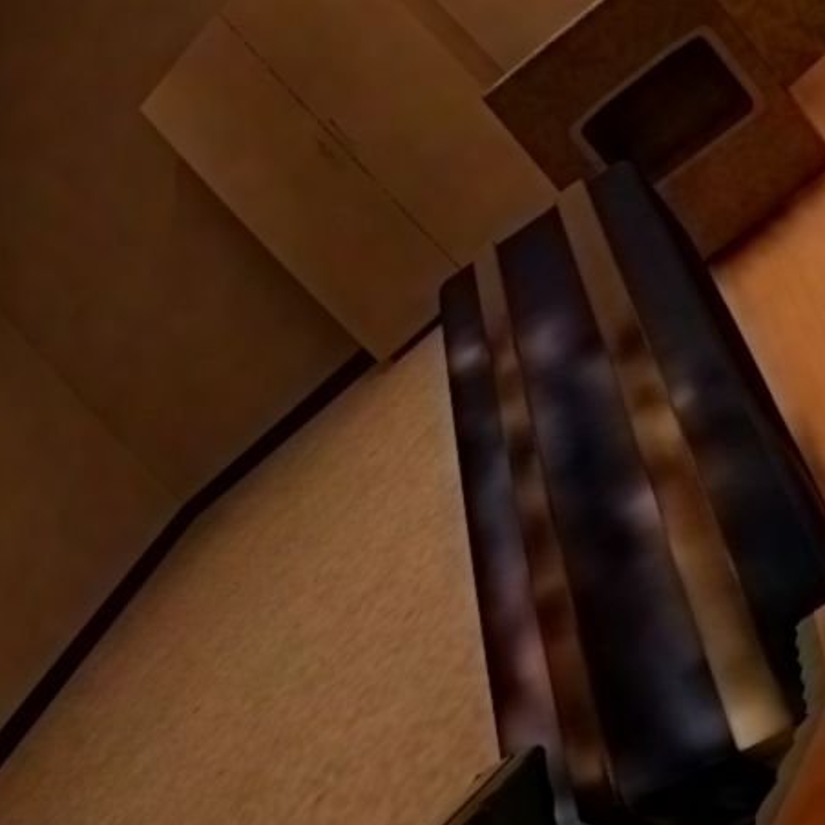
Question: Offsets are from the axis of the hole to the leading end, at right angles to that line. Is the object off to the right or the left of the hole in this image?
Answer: The left
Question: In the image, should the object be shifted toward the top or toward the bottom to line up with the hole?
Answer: Toward the top
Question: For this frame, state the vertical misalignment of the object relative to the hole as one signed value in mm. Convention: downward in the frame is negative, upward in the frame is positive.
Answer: -5.0 mm
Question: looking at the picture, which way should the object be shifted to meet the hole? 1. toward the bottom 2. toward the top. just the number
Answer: 2
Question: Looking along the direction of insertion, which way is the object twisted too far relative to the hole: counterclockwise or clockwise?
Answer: clockwise
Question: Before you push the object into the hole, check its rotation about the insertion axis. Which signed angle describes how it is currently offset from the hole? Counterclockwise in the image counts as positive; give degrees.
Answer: -5°
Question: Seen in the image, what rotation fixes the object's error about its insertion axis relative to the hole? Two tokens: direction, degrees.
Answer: anticlockwise 5
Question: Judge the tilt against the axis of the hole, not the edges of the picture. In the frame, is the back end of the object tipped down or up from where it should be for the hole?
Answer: down
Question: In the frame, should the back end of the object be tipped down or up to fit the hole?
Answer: up
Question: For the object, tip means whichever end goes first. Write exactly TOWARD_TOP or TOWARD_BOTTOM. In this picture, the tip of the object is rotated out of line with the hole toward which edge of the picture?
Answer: TOWARD_TOP
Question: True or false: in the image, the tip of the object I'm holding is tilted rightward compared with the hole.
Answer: False
